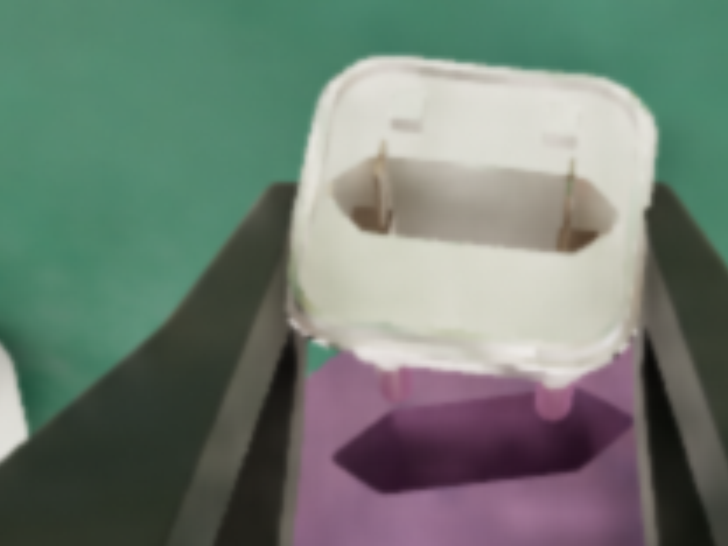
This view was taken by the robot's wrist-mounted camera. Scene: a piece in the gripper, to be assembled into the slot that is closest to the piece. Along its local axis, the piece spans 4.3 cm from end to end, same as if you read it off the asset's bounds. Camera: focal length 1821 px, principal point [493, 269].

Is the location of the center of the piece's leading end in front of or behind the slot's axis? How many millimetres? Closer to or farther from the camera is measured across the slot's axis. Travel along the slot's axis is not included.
0.7 mm behind
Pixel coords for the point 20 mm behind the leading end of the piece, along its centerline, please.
[473, 312]
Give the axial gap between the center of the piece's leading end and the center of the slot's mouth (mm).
4.8
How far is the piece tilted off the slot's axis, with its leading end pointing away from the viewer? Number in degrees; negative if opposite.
+24
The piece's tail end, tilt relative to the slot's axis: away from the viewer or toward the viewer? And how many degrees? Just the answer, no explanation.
24 degrees toward
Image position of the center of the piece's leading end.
[474, 403]
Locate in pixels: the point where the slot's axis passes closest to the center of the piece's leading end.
[473, 407]
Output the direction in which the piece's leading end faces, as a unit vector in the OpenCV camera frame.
[0.00, 0.53, 0.85]
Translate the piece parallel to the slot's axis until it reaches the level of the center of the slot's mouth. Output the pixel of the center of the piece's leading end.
[482, 435]
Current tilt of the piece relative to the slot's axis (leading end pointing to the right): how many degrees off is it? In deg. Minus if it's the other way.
-6
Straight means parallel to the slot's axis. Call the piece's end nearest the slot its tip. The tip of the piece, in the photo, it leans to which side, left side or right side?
left
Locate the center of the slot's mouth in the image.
[481, 439]
